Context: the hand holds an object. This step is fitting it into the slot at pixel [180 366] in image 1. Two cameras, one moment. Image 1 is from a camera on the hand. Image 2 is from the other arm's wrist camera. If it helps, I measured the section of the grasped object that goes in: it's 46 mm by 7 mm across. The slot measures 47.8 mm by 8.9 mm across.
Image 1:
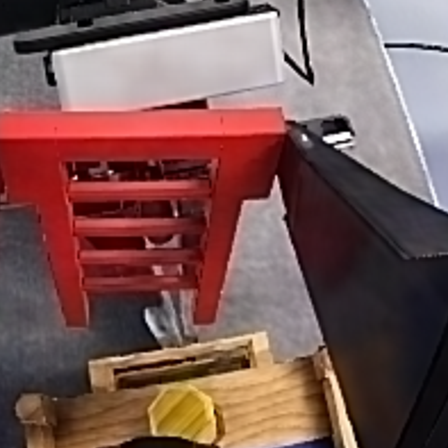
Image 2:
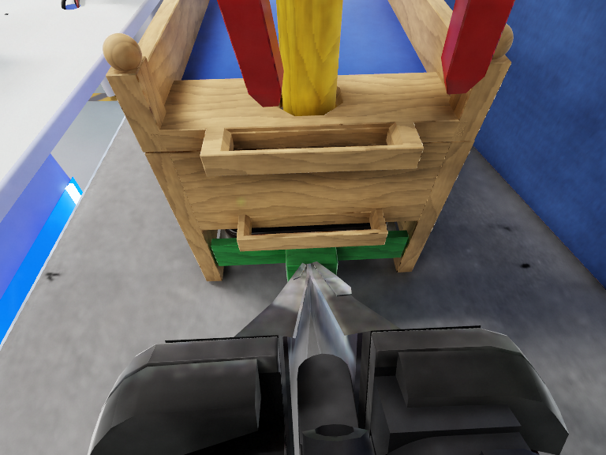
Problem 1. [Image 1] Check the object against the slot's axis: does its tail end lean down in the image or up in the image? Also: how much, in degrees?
10.5° up
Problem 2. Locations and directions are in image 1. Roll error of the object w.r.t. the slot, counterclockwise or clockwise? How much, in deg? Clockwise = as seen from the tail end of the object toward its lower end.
6.2° clockwise
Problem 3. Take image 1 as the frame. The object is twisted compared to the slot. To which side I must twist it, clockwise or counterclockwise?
Counterclockwise
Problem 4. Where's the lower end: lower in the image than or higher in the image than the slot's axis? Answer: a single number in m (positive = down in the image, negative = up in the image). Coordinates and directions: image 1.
-0.0120
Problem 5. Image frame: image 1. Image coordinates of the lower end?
[140, 322]
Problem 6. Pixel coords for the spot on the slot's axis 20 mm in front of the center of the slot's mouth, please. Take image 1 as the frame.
[176, 358]
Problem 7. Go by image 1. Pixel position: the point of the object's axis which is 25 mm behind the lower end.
[140, 289]
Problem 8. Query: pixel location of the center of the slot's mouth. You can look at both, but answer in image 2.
[311, 135]
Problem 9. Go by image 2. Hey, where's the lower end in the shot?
[359, 95]
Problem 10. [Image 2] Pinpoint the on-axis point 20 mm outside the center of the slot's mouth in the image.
[312, 66]
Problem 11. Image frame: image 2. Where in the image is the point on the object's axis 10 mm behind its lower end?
[360, 51]
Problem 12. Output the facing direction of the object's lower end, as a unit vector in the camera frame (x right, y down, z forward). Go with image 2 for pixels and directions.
[0.13, 0.47, 0.87]
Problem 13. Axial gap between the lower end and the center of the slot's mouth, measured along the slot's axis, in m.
0.0201 m
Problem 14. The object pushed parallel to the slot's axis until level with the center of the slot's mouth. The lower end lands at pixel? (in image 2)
[350, 166]
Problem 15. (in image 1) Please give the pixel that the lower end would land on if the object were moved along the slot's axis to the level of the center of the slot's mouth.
[146, 333]
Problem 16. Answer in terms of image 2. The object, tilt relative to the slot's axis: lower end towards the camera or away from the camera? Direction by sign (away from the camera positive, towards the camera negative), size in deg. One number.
10.5
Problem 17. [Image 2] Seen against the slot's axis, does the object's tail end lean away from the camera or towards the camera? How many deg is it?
10.5° towards
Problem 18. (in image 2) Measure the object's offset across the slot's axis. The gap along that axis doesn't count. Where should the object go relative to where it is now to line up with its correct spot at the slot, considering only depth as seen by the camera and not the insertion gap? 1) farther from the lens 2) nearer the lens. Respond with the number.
1
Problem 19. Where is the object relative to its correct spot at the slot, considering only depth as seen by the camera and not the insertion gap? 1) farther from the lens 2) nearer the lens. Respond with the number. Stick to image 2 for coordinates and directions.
2
